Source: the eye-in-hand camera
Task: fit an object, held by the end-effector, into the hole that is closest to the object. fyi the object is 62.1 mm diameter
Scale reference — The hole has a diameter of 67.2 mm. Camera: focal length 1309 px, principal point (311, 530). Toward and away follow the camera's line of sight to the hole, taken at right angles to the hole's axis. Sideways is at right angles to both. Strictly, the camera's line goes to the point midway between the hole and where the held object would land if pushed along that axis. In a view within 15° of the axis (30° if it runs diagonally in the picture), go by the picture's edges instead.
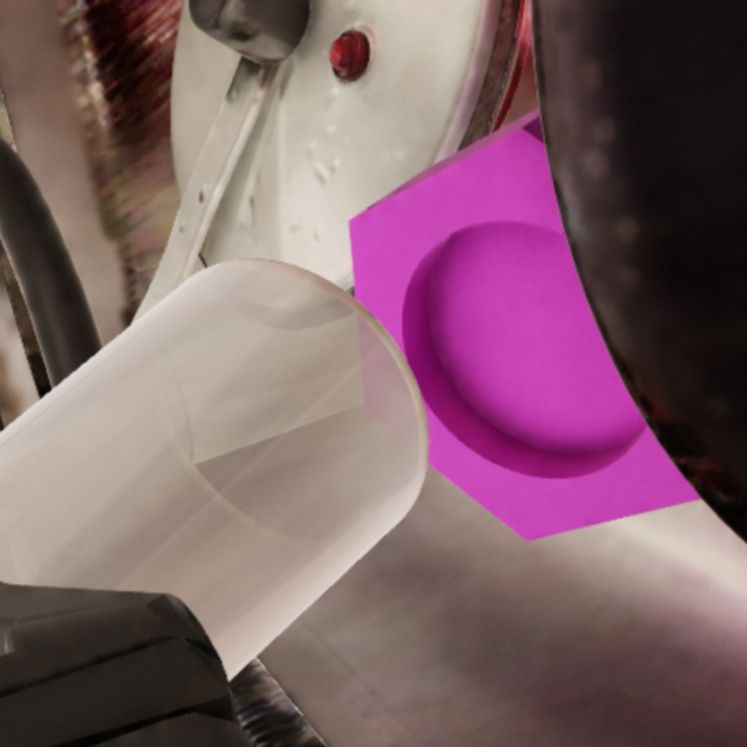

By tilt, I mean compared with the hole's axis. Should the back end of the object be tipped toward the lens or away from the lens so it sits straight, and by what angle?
Away from the lens, 5°
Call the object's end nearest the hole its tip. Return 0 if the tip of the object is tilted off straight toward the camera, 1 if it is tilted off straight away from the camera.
1
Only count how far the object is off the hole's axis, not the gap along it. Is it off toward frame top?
Yes
